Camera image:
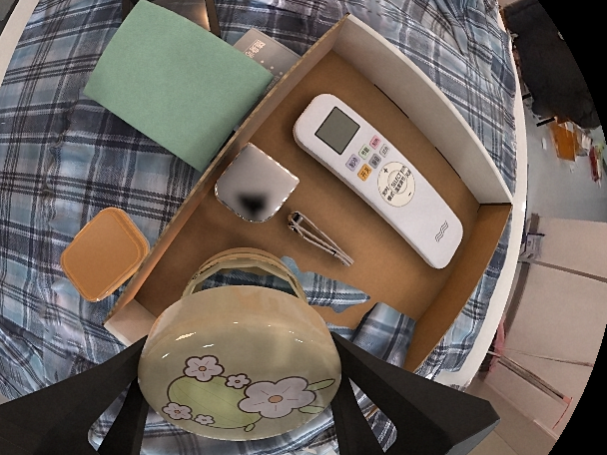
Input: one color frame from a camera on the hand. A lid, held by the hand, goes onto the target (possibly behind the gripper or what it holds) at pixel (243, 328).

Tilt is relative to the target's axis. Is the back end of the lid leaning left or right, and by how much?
Right, 2.1°
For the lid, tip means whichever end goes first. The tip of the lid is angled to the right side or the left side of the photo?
It is angled to the left side.
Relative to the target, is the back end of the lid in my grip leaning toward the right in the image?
Yes
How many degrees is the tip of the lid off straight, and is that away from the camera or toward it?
14.7°, toward the camera
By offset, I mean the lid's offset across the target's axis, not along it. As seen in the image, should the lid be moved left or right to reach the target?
Right
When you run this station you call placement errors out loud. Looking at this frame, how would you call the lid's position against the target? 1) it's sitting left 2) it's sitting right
1
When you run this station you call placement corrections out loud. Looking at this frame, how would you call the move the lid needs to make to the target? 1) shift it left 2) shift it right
2
